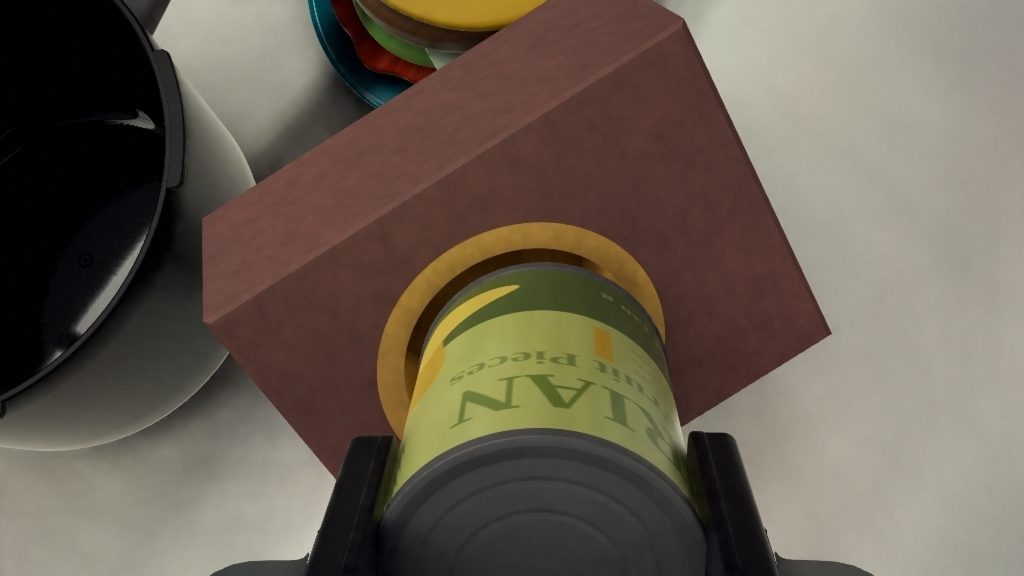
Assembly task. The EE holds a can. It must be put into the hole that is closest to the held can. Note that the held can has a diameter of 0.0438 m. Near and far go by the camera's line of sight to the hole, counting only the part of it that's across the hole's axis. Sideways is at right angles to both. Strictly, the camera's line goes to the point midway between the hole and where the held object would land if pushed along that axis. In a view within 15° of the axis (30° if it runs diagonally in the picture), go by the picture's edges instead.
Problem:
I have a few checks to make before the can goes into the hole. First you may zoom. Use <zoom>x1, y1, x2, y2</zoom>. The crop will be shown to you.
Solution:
<zoom>330, 6, 900, 576</zoom>
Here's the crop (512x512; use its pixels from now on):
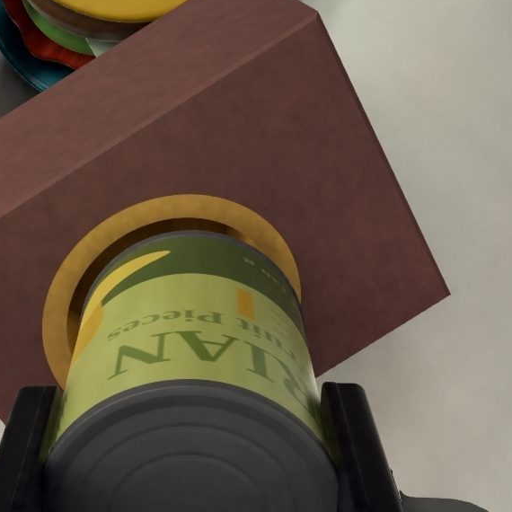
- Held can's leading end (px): (191, 335)
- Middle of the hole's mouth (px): (175, 318)
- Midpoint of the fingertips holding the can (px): (189, 434)
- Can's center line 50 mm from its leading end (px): (189, 481)
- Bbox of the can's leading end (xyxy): [79, 229, 304, 433]
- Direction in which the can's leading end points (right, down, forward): [0.03, -0.36, 0.93]
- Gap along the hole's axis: 11.3 mm
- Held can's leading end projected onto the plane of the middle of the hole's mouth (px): (177, 308)

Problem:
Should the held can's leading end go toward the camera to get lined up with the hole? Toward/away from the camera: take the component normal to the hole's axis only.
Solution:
No

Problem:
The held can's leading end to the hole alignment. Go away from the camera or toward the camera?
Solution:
Away

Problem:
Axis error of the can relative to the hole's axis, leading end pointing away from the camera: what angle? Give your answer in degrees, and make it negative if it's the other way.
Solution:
11

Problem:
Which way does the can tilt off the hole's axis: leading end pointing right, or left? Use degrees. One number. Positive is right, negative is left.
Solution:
12
